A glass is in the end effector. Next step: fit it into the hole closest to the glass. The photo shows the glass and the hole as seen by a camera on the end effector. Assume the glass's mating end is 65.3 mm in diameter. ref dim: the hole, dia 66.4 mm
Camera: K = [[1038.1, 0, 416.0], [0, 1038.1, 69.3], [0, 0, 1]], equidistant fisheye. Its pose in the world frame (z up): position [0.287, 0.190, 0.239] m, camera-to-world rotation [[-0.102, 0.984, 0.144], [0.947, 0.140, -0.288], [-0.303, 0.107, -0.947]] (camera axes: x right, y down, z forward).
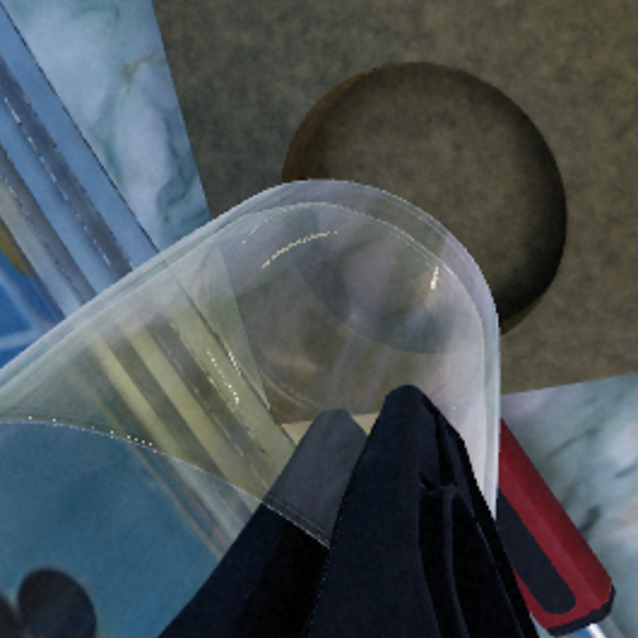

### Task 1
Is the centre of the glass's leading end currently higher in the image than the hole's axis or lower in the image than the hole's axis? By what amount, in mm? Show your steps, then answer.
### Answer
Leading end at (346, 317), hole at (417, 212)
Gap along the axis ≈ 31.2 mm
Pushed straight in, it lands at (397, 271)
Its miss has a component of 61.0 px down in the image
Scale that way ≈ 4.32 px/mm
Offset = 61.0 / 4.32 = 14.1 mm
Final answer: Lower, 14.1 mm
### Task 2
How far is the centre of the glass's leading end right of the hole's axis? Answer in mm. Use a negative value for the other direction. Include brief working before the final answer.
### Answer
Leading end at (346, 317), hole at (417, 212)
Gap along the axis ≈ 31.2 mm
Pushed straight in, it lands at (397, 271)
Its miss has a component of 20.4 px left
Scale that way ≈ 4.31 px/mm
Offset = 20.4 / 4.31 = 4.7 mm
Final answer: -4.7
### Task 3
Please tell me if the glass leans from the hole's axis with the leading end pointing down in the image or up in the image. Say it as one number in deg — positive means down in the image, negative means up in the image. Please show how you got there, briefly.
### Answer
Leading end at (346, 317)
50 mm back along its center line: (257, 475)
If it were straight, that would be at (228, 418)
The difference has a component of 55.7 px down in the image
At about 5.6 px/mm, that's 55.7 / 5.6 = 9.9 mm
Its tail end leans asin(9.9 / 50) = 11° that way, so its leading end points up in the image
Final answer: -11
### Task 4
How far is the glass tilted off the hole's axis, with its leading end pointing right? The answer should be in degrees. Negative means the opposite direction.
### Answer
-4
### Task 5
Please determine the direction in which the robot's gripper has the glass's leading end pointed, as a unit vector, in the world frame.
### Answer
[-0.19, -0.10, -0.98]
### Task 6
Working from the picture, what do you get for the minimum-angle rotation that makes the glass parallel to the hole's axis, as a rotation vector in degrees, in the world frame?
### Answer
[6, -11, 0]
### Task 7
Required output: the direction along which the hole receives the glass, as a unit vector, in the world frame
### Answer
[0.00, 0.00, -1.00]
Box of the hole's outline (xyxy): [280, 62, 567, 353]
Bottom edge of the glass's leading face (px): (357, 437)
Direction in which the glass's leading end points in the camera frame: [0.22, -0.30, 0.93]
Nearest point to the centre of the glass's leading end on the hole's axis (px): (368, 250)
